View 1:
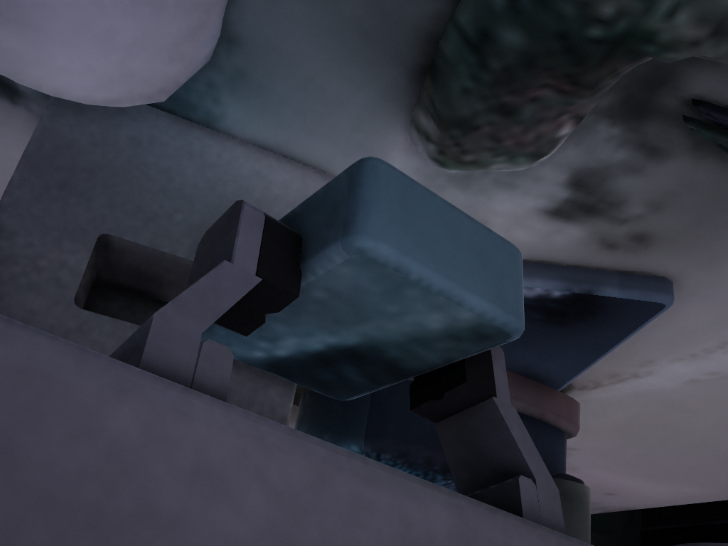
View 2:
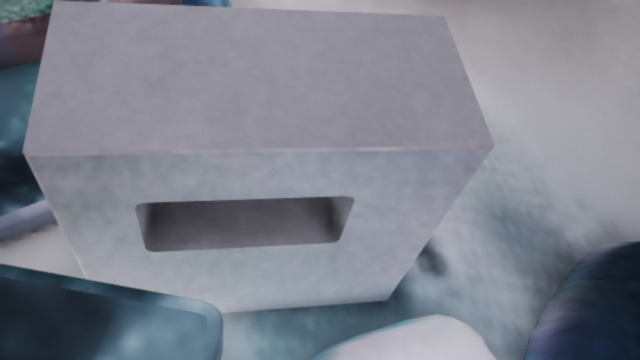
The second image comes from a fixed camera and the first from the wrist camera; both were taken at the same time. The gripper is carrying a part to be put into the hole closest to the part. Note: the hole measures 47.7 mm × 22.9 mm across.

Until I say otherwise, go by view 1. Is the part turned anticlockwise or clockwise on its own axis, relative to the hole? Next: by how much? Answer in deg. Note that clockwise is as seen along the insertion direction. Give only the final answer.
0.4° clockwise
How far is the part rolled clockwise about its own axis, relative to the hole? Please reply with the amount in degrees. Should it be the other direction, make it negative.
+0.4
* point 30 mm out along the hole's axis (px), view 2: [256, 355]
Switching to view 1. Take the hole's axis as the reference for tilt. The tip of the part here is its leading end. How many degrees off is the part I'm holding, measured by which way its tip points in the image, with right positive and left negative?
-15.7°
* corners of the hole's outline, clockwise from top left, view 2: [133, 203], [357, 195], [338, 242], [145, 252]
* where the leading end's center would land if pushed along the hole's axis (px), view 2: [113, 203]
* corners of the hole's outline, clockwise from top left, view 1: [100, 231], [264, 283], [246, 355], [70, 305]
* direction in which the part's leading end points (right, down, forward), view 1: [-0.63, 0.36, 0.69]
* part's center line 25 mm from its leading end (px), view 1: [336, 307]
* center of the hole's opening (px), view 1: [173, 293]
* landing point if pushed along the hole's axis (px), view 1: [259, 359]
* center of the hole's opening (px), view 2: [247, 225]
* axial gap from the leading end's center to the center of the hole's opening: 19.8 mm
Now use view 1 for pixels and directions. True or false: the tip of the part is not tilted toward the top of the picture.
True
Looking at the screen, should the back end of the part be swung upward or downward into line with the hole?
downward
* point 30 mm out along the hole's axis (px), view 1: [192, 251]
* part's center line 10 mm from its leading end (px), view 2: [86, 350]
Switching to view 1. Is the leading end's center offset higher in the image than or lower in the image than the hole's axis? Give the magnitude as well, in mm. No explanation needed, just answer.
16.0 mm lower
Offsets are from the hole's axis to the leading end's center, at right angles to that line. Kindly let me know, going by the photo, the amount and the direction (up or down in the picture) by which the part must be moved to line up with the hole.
Up, 16.0 mm
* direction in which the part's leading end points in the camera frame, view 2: [0.14, -0.86, 0.49]
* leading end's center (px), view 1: [278, 339]
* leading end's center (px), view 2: [106, 295]
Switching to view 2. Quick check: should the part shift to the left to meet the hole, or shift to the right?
It should shift to the right.
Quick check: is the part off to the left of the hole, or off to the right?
It's off to the left.
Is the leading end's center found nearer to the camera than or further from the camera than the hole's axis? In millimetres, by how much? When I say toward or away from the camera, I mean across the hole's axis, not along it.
10.2 mm nearer
